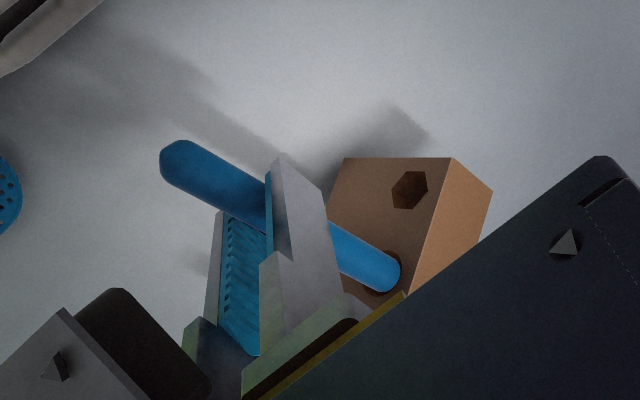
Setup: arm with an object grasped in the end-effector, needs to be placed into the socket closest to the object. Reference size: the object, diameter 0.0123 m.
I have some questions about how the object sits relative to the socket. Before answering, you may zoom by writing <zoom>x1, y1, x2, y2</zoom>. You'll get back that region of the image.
<zoom>320, 210, 460, 350</zoom>
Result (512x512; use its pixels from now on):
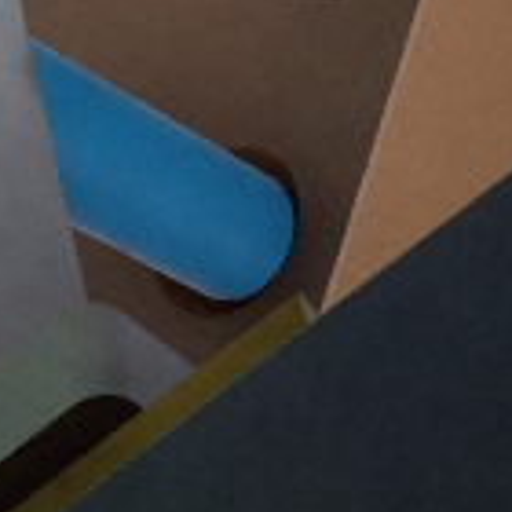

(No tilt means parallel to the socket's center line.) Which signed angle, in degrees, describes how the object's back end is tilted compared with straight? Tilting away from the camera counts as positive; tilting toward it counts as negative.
-2.0°

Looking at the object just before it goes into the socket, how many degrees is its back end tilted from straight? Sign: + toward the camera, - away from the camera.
+2.0°

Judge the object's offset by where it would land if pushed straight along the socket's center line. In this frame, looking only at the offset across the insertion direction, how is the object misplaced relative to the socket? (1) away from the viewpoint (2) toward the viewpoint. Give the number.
2

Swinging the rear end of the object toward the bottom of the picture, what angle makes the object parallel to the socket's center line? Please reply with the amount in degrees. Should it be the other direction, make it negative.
-1.3

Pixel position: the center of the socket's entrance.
(224, 231)

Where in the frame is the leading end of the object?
(240, 237)

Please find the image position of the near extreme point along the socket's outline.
(283, 266)

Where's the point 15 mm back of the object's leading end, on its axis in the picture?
(140, 182)

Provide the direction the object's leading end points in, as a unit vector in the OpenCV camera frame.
[0.64, 0.39, 0.66]

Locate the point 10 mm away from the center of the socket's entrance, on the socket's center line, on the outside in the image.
(158, 192)

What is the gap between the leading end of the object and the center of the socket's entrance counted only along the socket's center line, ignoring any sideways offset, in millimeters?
1.1

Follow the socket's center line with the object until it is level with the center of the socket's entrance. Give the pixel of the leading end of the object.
(247, 241)

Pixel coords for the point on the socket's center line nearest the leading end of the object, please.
(218, 227)

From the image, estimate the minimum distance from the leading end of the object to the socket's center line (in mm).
3.1
